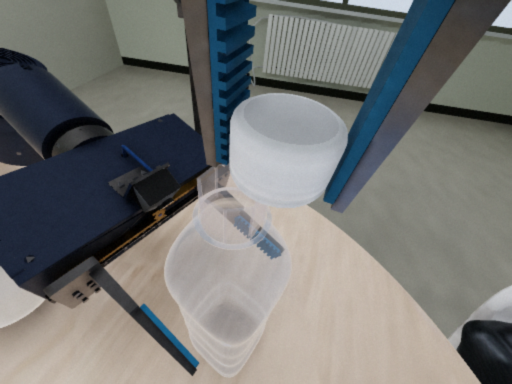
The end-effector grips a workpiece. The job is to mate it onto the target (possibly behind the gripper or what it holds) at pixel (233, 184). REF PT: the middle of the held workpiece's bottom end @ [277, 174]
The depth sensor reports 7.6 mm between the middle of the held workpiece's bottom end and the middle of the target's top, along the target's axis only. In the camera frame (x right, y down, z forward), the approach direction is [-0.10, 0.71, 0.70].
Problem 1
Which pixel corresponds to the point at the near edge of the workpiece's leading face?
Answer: [276, 210]
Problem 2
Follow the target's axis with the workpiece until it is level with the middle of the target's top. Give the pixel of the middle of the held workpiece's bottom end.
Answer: [273, 190]
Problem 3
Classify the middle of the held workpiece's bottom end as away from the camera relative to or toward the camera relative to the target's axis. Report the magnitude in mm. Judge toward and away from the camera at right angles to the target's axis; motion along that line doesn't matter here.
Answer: 0.0 mm
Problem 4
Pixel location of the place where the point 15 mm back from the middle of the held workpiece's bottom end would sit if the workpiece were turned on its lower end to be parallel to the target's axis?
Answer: [286, 135]
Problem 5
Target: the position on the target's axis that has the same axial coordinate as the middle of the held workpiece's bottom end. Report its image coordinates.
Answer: [234, 168]
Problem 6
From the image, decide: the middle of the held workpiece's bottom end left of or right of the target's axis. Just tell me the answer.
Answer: right
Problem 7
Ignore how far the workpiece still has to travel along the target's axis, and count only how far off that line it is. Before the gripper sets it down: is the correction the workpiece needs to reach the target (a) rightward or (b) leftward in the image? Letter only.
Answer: b
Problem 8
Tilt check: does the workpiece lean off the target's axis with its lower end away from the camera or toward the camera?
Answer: away
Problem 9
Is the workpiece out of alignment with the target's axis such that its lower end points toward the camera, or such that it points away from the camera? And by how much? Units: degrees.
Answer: 3° away
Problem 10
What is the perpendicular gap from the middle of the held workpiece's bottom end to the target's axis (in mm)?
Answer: 15.0
